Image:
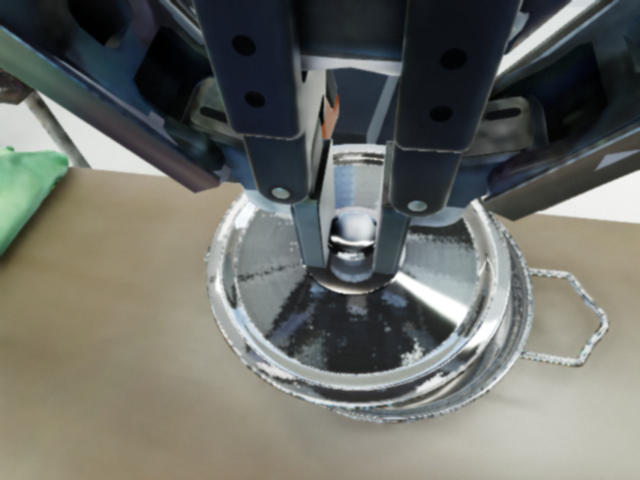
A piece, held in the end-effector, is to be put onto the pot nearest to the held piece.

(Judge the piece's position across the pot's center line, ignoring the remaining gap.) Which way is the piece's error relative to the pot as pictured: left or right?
Left
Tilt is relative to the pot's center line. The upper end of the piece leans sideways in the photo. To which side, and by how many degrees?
Right, 2°
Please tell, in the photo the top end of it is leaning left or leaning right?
right
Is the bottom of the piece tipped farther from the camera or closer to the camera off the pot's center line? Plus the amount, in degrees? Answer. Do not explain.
4° farther
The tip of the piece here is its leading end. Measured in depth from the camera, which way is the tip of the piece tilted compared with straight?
Away from the camera
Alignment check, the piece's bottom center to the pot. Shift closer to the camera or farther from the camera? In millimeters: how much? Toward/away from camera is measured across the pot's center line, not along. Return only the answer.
0.4 mm closer
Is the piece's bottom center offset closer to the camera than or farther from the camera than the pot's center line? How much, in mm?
0.4 mm farther
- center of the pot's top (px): (382, 273)
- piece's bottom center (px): (353, 253)
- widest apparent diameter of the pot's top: 290 px
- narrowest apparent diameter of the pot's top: 247 px
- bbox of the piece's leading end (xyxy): [208, 148, 509, 408]
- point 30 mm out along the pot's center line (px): (383, 220)
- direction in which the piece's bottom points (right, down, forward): [0.09, 0.54, 0.83]
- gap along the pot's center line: 12.6 mm
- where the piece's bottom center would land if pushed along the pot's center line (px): (355, 273)
